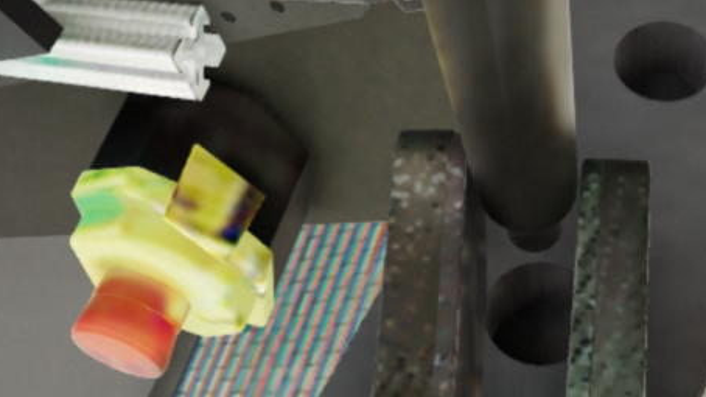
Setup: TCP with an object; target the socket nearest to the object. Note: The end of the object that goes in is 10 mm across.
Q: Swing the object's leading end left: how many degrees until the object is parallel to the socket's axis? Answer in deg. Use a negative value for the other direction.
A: 2

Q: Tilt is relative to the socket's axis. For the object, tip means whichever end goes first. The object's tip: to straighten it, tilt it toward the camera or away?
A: Toward, by 10°.
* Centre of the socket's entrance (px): (540, 312)
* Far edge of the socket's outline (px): (537, 261)
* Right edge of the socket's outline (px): (598, 309)
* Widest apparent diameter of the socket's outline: 115 px
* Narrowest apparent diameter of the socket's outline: 103 px
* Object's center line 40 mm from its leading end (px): (506, 58)
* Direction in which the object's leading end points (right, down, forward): [0.11, 0.36, 0.93]
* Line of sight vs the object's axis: 19 deg
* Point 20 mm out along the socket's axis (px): (535, 235)
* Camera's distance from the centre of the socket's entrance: 14.6 cm

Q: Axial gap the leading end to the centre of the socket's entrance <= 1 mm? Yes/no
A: No
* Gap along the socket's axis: 22 mm
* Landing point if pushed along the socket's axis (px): (540, 313)
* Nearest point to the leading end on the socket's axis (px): (534, 225)
